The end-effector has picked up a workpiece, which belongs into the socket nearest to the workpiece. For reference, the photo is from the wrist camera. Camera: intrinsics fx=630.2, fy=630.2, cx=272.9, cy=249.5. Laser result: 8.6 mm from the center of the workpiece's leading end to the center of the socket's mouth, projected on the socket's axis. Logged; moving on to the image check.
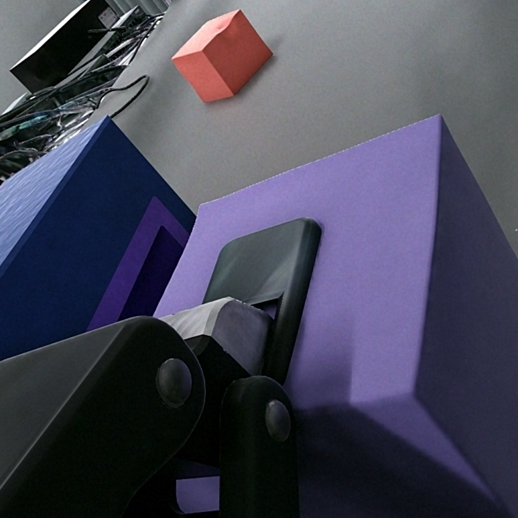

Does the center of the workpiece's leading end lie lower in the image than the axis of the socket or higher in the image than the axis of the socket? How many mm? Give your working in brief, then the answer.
Leading end at (232, 386), socket at (205, 397)
Gap along the axis ≈ 8.6 mm
Pushed straight in, it lands at (203, 395)
Its miss has a component of 2.6 px toward the top of the picture
Scale that way ≈ 4.36 px/mm
Offset = 2.6 / 4.36 = 0.6 mm
Answer: 0.6 mm higher
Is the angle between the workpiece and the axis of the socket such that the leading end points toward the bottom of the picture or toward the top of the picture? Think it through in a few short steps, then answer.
Leading end at (232, 386)
50 mm back along its center line: (442, 348)
If it were straight, that would be at (438, 320)
The difference has a component of 27.0 px toward the bottom of the picture
At about 5.44 px/mm, that's 27.0 / 5.44 = 5.0 mm
Its back end leans asin(5.0 / 50) = 6° that way, so its leading end points toward the top of the picture
Answer: up
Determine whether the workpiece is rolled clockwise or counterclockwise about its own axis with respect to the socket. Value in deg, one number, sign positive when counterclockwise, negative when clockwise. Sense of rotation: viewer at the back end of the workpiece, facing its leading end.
1
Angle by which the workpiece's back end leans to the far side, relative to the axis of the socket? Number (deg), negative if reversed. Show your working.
Leading end at (232, 386)
50 mm back along its center line: (442, 348)
If it were straight, that would be at (438, 320)
The difference has a component of 4.1 px to the near side
At about 1.51 px/mm, that's 4.1 / 1.51 = 2.7 mm
Its back end leans asin(2.7 / 50) = 3° that way, so its leading end points to the far side
Answer: -3
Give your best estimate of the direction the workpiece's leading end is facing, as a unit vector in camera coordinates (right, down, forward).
[-0.81, 0.25, 0.52]
